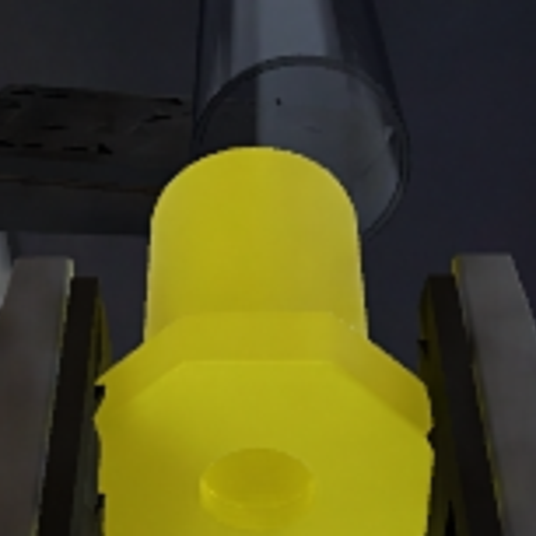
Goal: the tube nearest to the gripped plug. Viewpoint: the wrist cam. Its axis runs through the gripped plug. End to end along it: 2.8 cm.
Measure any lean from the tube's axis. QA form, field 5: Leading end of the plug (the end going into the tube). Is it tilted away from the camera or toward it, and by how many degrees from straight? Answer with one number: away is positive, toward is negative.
-17°
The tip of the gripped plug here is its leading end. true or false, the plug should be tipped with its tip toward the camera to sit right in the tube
false
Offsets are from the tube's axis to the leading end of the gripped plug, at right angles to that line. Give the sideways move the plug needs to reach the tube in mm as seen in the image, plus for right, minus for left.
+4.1 mm
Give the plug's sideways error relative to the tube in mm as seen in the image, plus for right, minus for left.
-4.1 mm
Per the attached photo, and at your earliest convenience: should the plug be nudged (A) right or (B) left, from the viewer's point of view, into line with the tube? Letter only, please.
A
